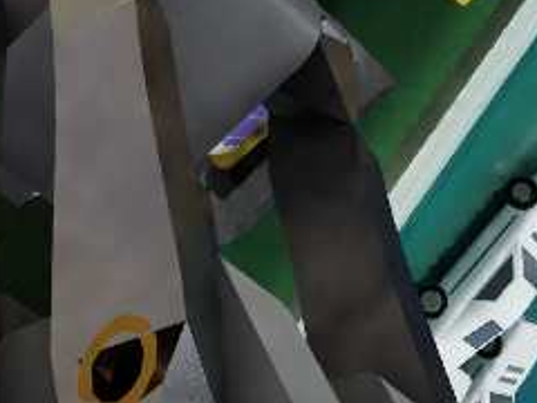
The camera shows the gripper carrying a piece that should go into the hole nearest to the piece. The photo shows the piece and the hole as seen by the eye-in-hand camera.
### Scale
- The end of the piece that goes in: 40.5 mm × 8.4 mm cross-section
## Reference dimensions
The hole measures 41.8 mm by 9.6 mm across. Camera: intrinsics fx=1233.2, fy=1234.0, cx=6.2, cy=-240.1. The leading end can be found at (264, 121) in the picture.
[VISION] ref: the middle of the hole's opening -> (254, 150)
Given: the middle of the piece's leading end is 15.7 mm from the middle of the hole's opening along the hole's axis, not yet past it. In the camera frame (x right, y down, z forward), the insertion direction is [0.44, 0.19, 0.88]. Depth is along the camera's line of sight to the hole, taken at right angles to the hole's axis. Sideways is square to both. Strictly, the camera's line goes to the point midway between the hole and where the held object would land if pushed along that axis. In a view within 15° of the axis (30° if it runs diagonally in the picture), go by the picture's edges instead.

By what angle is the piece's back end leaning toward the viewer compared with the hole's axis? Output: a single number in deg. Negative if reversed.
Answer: +3

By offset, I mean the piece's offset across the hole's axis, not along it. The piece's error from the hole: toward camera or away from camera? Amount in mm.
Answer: Toward camera, 11.1 mm.

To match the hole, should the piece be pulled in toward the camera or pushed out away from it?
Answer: Pushed out

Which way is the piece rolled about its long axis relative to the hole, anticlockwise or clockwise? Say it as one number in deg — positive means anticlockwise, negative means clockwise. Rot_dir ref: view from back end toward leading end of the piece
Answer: -2

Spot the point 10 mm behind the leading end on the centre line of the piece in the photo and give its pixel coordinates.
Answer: (256, 119)

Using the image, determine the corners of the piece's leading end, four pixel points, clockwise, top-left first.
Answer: (211, 150), (301, 71), (318, 91), (227, 171)

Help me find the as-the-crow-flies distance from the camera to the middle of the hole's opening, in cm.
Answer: 45.1 cm

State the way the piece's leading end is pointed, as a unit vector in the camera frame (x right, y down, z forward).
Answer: [0.42, 0.30, 0.85]

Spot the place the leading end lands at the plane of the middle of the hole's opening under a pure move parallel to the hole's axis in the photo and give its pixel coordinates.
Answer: (276, 118)

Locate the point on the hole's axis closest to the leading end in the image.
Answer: (241, 154)
